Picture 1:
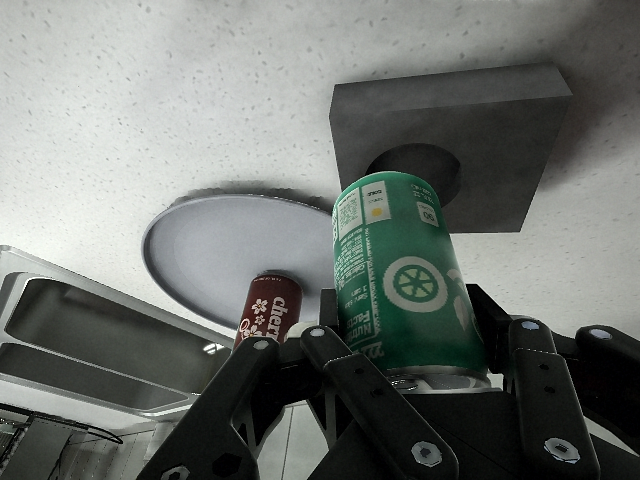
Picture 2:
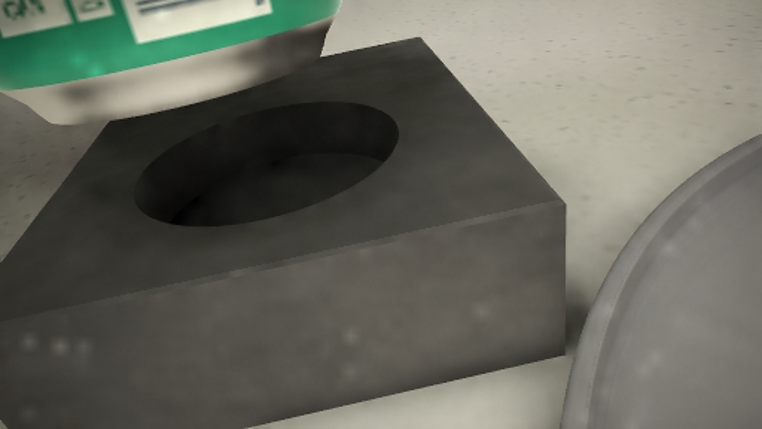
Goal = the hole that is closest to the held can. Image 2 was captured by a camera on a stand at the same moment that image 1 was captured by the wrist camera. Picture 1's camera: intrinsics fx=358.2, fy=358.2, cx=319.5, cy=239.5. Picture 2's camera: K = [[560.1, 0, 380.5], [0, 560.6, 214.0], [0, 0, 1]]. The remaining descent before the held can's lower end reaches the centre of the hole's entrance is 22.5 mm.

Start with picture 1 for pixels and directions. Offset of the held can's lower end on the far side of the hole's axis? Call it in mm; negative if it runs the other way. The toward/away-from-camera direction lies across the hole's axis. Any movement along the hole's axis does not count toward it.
-6.8
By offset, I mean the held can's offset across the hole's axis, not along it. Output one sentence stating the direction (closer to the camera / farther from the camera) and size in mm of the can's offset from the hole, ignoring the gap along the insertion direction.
The can is 6.8 mm closer to the camera.
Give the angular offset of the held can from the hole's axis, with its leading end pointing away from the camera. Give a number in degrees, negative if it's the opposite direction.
1
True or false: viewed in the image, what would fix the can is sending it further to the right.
True
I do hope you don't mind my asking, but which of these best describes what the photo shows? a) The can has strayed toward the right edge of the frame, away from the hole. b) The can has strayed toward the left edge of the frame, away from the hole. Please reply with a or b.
b
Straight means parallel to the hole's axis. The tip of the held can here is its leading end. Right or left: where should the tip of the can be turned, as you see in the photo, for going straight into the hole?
right
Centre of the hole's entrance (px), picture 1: [412, 183]
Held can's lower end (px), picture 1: [382, 203]
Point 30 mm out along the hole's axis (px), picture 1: [414, 220]
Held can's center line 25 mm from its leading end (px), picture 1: [388, 236]
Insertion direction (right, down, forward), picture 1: [0.12, -0.78, 0.62]
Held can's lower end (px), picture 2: [192, 83]
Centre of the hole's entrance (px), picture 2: [268, 152]
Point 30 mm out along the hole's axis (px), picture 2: [226, 12]
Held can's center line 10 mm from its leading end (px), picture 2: [172, 23]
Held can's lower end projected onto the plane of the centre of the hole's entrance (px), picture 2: [231, 195]
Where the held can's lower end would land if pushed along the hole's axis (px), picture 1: [383, 176]
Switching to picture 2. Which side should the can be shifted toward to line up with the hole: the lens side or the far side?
the far side
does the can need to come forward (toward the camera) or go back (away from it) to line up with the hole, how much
back, 15.3 mm
